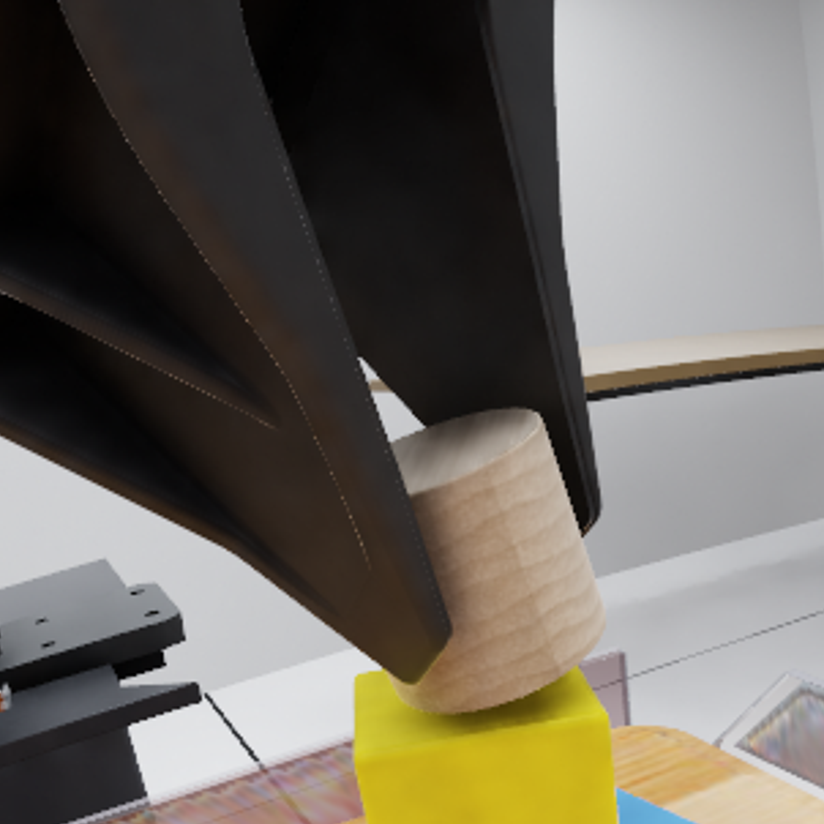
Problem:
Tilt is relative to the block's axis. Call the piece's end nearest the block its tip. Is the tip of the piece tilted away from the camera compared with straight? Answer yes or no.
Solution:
yes
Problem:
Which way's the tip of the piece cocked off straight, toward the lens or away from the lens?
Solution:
Away
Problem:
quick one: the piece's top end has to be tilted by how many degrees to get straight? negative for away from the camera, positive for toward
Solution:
-6°
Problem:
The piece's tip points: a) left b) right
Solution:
b
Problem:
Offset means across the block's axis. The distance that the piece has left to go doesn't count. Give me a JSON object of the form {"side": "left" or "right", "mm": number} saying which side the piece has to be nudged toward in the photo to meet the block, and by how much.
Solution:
{"side": "left", "mm": 5}
